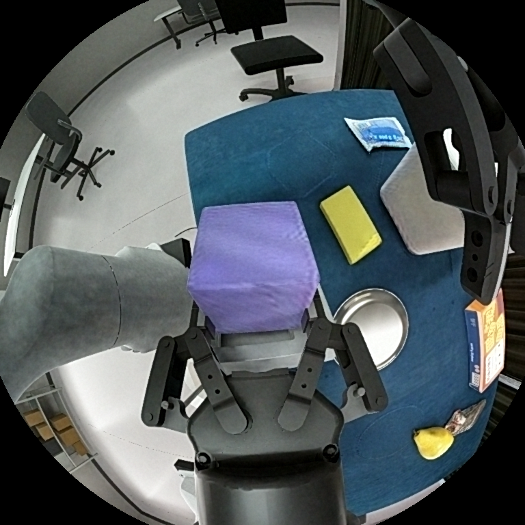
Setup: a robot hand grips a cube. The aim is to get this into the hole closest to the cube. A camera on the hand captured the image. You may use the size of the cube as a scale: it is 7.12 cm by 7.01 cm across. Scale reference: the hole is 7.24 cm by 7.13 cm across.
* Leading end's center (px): (256, 294)
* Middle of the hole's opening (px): (251, 310)
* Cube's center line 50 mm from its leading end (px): (252, 258)
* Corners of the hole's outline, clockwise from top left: (216, 286), (281, 279), (295, 339), (213, 347)
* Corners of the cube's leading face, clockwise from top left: (219, 266), (288, 261), (301, 328), (216, 334)
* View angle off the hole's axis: 35°
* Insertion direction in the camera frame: [0.05, 0.75, 0.66]
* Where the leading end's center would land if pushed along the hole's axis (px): (257, 307)
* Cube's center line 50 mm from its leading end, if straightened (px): (251, 250)
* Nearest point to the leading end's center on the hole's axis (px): (249, 297)

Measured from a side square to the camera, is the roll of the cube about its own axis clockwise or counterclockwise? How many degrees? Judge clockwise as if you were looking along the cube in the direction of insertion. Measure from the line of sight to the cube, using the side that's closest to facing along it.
Clockwise, 2°

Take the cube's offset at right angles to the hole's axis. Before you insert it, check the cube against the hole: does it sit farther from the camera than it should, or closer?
Farther

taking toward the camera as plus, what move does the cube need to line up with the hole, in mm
+2.8 mm

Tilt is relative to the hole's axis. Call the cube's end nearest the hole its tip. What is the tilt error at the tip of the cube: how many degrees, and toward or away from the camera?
10° away from the camera

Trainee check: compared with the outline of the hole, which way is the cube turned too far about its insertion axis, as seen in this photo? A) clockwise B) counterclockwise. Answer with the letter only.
A

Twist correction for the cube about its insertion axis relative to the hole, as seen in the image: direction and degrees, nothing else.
counterclockwise 2°
